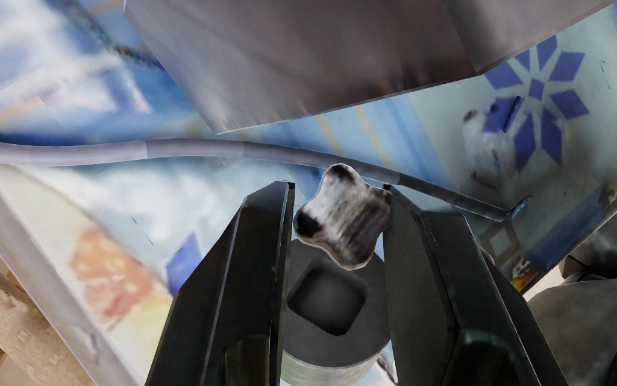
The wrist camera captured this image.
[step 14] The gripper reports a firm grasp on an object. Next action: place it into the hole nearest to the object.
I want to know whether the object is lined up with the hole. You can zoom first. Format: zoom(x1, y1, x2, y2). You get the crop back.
zoom(170, 96, 460, 386)
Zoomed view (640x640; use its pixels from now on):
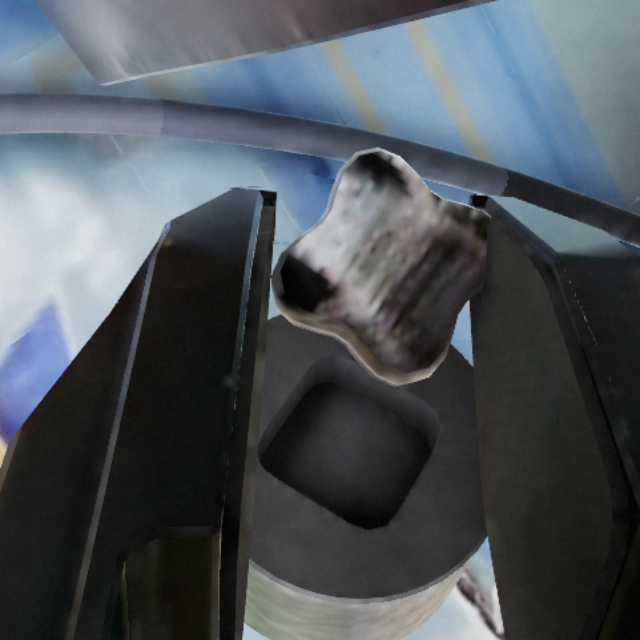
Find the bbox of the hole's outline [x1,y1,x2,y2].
[244, 343, 452, 543]
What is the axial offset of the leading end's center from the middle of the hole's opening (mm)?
29.0 mm
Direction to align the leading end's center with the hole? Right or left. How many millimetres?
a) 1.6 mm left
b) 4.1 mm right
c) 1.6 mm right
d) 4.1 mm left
c
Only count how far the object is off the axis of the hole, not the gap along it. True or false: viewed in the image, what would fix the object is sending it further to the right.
True
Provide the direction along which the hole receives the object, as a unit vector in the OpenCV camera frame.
[-0.09, 0.59, 0.80]
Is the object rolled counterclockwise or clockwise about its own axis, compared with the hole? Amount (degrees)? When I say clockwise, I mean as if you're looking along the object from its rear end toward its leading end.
clockwise, 1.1°
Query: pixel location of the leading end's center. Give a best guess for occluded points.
(380, 277)
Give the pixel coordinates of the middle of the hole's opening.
(350, 437)
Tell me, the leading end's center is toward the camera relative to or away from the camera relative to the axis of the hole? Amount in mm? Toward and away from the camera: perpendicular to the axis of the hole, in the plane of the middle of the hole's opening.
away, 4.7 mm
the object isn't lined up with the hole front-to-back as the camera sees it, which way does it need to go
forward, toward the camera
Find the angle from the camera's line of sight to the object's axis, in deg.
10.0°
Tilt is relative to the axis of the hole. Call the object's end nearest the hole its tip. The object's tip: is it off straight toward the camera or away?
Away, by 24.8°.
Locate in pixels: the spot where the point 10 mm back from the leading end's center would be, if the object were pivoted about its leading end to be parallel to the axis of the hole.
(394, 222)
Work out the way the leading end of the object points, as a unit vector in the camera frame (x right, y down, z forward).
[-0.03, 0.20, 0.98]
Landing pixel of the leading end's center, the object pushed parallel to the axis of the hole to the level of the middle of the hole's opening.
(347, 401)
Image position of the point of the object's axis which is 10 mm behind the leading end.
(391, 263)
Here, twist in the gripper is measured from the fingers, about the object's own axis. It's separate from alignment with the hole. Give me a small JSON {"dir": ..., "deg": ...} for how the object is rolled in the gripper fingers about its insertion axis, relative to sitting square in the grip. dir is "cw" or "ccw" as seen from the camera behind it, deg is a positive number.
{"dir": "cw", "deg": 31.3}
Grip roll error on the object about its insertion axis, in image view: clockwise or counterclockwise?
clockwise
